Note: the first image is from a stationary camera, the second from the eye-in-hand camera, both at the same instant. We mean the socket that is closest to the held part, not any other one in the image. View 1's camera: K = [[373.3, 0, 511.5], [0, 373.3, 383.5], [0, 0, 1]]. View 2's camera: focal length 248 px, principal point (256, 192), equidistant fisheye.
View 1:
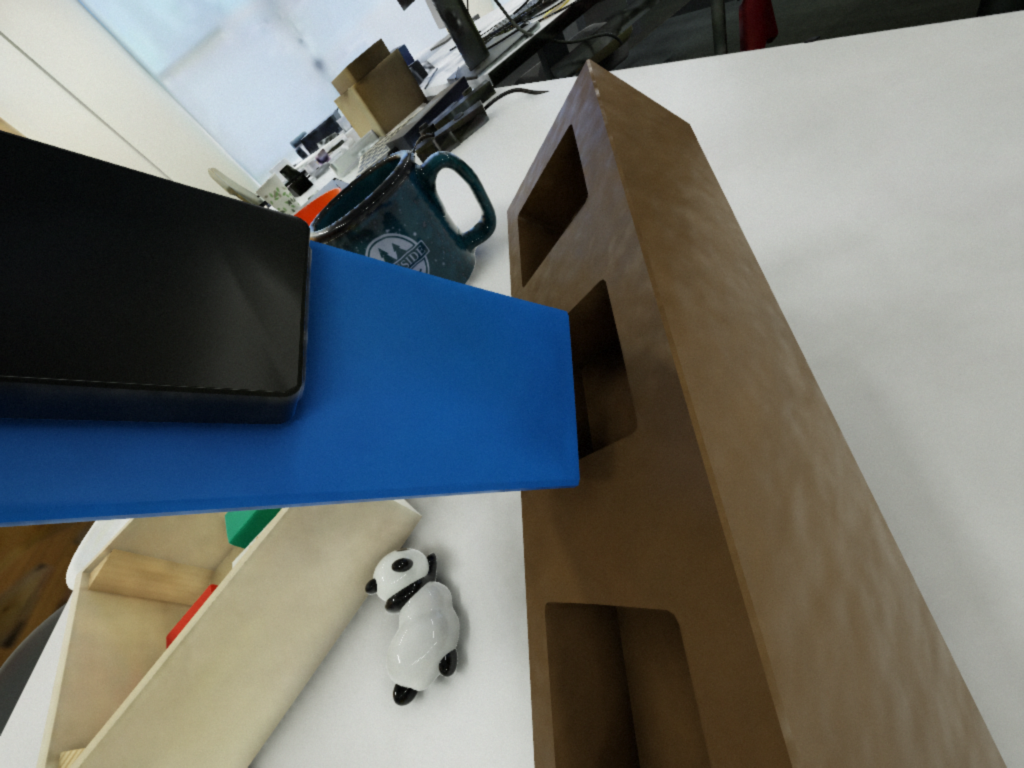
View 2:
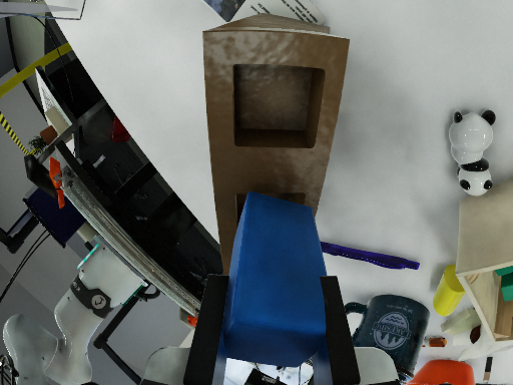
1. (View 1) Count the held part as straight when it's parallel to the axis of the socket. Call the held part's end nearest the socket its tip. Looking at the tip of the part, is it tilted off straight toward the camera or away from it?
Away

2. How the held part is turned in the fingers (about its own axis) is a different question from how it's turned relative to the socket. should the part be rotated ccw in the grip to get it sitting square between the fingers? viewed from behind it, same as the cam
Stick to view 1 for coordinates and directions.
yes

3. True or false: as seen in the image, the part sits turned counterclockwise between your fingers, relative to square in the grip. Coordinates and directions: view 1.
False

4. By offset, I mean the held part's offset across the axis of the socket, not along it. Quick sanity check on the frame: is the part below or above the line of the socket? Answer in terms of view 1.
Below

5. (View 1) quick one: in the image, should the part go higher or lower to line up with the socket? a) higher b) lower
a

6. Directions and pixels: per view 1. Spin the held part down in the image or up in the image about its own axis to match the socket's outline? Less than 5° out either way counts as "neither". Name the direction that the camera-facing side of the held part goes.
up

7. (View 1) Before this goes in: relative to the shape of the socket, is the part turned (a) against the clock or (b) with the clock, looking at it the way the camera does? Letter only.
b

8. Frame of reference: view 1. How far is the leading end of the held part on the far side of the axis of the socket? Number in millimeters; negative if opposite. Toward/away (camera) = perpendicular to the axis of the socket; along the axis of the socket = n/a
-4.2

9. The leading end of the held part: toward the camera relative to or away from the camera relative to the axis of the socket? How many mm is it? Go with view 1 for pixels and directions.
toward, 4.2 mm

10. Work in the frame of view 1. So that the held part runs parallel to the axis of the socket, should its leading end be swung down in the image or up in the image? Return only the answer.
down

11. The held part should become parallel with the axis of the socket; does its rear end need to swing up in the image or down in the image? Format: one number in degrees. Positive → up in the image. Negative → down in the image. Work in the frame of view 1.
4

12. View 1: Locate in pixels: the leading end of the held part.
(524, 405)

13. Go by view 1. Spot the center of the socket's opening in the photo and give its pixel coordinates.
(568, 383)

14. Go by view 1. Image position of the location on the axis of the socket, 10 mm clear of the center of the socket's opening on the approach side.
(528, 374)

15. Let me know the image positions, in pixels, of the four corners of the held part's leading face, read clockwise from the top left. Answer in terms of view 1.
(486, 352), (570, 305), (582, 487), (487, 484)

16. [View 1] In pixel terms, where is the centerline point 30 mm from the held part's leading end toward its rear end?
(362, 391)

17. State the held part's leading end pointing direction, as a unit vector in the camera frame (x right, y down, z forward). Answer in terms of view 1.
[0.84, 0.10, 0.53]

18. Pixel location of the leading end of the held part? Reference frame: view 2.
(271, 225)

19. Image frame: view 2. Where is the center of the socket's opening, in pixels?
(269, 218)

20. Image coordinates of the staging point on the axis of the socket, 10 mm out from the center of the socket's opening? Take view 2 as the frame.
(271, 233)

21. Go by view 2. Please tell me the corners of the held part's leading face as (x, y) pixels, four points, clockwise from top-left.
(248, 190), (313, 206), (290, 253), (233, 240)

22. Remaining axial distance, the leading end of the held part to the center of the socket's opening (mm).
11.6 mm

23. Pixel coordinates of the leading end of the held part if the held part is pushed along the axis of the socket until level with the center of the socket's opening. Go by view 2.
(269, 208)

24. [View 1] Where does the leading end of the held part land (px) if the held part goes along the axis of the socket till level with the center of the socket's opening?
(573, 414)

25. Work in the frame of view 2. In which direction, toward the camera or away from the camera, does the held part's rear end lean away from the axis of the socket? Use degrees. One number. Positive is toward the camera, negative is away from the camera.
8

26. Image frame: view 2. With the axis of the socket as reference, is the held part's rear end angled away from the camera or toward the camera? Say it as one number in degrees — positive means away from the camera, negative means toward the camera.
-8
